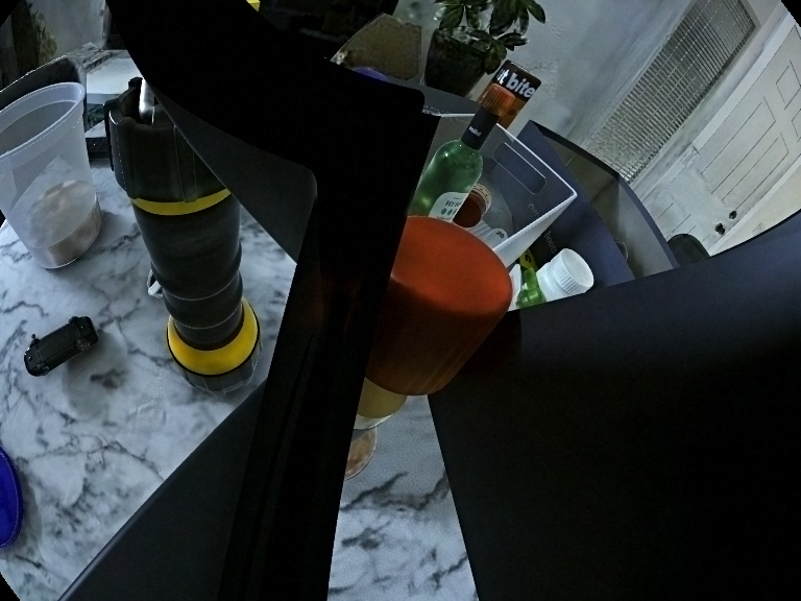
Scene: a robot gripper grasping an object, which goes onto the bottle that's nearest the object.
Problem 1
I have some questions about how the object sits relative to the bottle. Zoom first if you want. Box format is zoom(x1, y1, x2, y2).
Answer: zoom(280, 240, 520, 480)
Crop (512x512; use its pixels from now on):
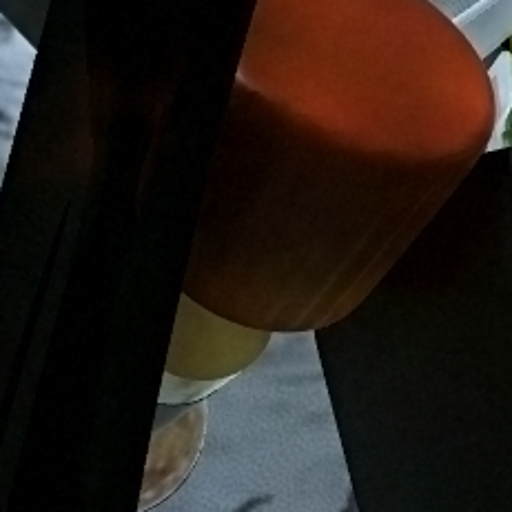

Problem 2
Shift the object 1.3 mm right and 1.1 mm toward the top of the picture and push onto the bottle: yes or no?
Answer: No. Swing the object's rear end 10° toward the bottom of the picture, pivoting on its bottom. Then make that move, and slide it straight on.

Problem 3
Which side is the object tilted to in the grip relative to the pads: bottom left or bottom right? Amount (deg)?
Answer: 1° left

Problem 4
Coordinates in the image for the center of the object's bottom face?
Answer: (262, 218)

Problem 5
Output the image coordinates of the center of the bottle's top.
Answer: (198, 299)

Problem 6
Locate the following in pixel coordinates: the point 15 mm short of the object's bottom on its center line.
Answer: (327, 104)

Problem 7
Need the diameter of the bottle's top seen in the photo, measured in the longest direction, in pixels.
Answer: 167

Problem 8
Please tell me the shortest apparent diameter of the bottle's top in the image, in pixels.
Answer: 149

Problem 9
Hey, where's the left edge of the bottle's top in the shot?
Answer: (115, 287)

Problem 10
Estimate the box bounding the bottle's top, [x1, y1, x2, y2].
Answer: [116, 224, 275, 380]

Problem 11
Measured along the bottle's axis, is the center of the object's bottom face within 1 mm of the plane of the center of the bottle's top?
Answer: No

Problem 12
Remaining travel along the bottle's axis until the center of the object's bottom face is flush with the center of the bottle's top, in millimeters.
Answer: 25.3 mm

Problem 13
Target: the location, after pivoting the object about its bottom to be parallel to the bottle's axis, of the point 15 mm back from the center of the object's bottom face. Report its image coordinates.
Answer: (333, 131)

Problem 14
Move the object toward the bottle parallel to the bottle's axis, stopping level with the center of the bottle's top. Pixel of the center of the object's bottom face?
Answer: (187, 306)

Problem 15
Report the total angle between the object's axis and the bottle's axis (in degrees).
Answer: 10
